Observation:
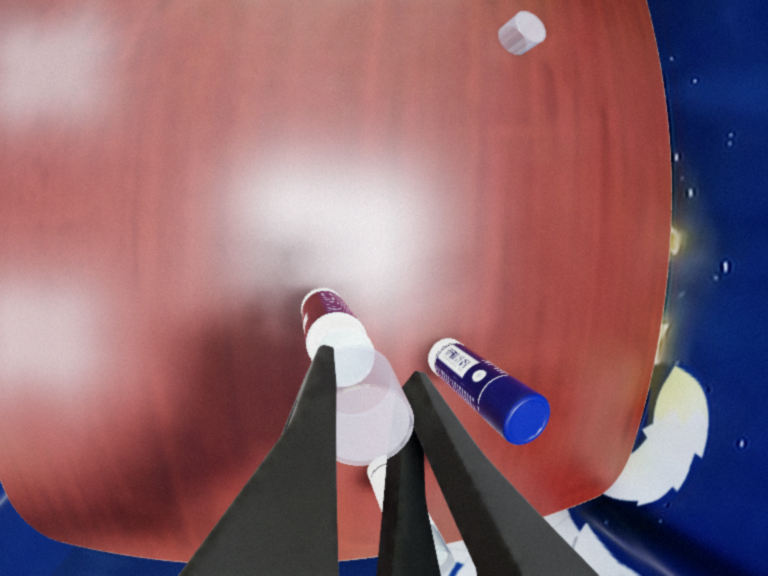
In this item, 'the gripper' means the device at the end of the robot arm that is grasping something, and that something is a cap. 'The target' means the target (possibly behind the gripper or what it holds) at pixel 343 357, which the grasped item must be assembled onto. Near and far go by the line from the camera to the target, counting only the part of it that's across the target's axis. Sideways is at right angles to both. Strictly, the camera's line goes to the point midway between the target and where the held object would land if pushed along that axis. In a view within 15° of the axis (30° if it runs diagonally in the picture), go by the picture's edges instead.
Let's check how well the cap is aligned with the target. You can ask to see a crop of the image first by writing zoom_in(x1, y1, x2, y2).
zoom_in(240, 290, 430, 480)
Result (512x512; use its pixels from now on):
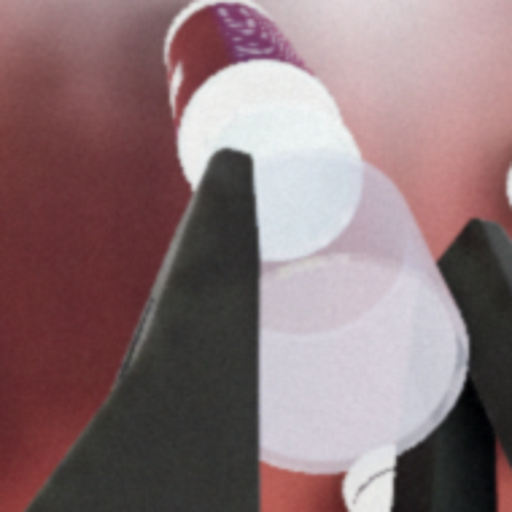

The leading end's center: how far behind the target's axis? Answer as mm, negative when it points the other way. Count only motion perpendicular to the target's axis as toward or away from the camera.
2

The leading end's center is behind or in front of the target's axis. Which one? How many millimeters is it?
Behind, 2 mm

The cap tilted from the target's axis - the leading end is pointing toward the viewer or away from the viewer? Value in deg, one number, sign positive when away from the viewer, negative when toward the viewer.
-5

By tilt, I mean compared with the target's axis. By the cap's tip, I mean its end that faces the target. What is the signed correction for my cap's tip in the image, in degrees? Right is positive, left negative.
-5°
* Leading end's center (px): [305, 249]
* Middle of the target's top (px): [279, 183]
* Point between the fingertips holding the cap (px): [341, 219]
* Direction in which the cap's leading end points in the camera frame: [-0.19, -0.25, 0.95]
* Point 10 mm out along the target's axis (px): [291, 209]
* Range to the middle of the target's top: 13.3 cm
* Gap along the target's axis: 19 mm
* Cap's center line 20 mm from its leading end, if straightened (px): [340, 327]
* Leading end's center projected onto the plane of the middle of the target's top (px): [282, 194]
